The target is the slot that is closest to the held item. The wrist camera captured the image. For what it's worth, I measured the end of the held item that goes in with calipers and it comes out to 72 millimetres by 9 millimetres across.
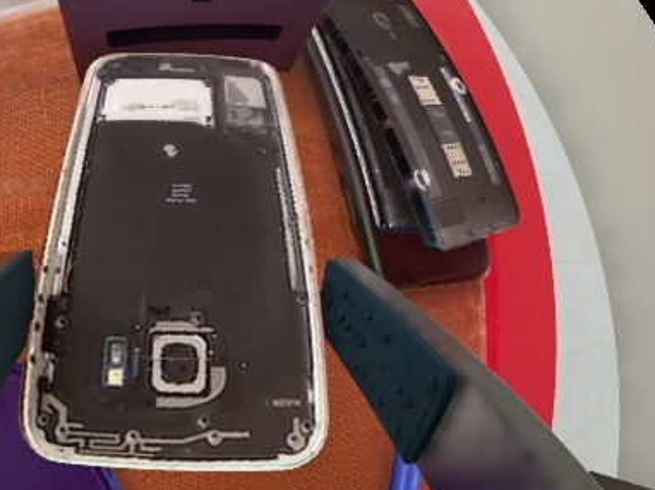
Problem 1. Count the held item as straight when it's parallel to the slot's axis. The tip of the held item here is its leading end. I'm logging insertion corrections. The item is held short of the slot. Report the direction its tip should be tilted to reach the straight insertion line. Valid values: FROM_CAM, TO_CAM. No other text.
TO_CAM
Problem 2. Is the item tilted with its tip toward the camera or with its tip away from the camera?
It's tilted 20° with its tip away from the camera.
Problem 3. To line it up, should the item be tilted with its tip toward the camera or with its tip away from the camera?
Tilt it 20° with its tip toward the camera.
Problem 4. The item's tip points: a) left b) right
b
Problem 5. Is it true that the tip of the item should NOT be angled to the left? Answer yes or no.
no
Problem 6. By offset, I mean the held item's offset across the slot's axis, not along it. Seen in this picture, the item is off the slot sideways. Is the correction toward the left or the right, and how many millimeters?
Toward the right, 7.6 mm
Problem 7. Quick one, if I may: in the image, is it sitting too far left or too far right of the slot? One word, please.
left
